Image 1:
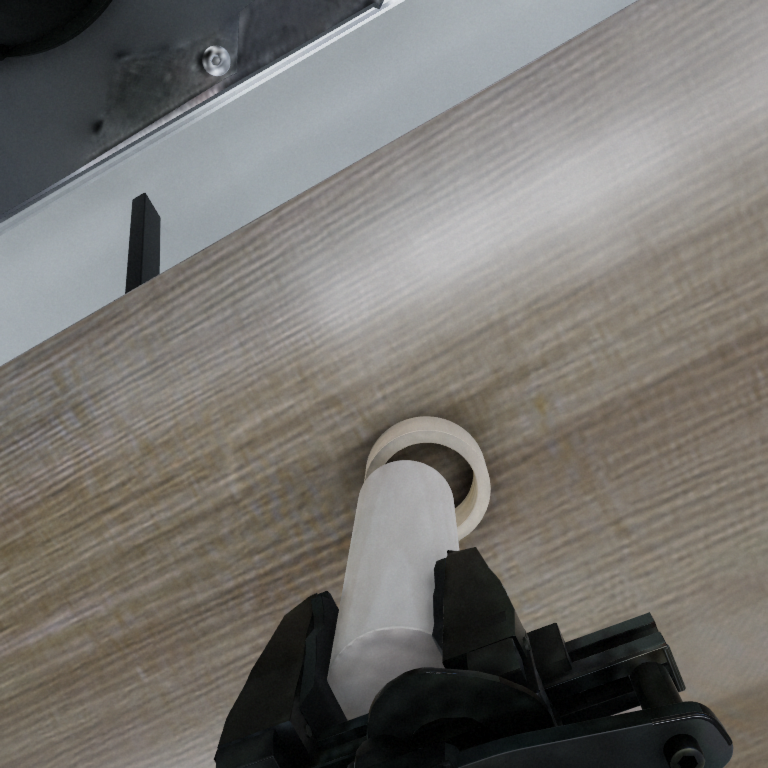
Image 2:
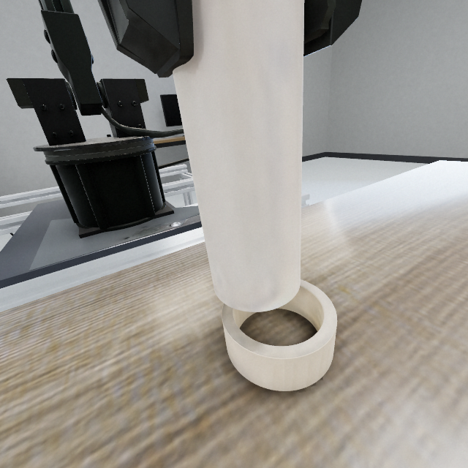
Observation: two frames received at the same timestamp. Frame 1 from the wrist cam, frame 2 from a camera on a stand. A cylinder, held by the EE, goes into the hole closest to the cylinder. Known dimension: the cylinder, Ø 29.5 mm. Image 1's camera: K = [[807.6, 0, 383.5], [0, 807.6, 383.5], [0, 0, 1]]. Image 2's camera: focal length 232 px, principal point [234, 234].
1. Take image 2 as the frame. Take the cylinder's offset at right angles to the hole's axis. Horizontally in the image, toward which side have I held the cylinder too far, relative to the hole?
The left.
